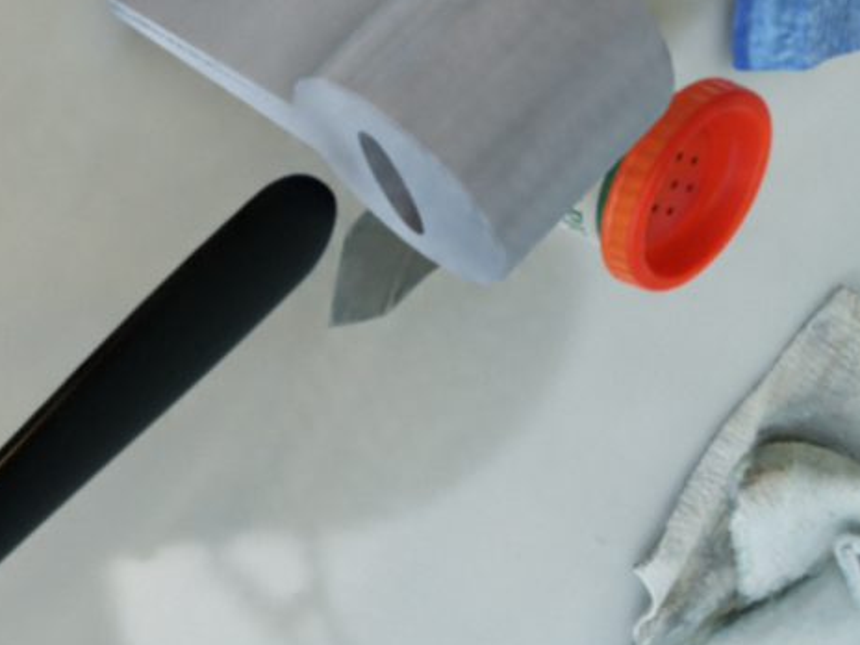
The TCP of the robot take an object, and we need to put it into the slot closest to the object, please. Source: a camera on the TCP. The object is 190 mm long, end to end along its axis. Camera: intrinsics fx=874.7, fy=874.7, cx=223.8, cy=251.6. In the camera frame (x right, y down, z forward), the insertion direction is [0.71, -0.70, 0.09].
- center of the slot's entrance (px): (392, 186)
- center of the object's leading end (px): (330, 194)
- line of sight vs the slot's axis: 74 deg
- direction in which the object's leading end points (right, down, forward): [0.71, -0.67, 0.24]
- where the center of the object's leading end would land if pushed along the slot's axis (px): (359, 164)
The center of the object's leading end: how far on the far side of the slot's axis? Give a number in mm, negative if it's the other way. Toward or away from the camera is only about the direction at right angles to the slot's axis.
4.0
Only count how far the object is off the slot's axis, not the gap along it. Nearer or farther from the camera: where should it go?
nearer
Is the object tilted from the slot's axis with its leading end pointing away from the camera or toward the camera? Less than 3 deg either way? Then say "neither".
away
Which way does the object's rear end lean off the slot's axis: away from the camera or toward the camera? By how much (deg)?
toward, 9 deg
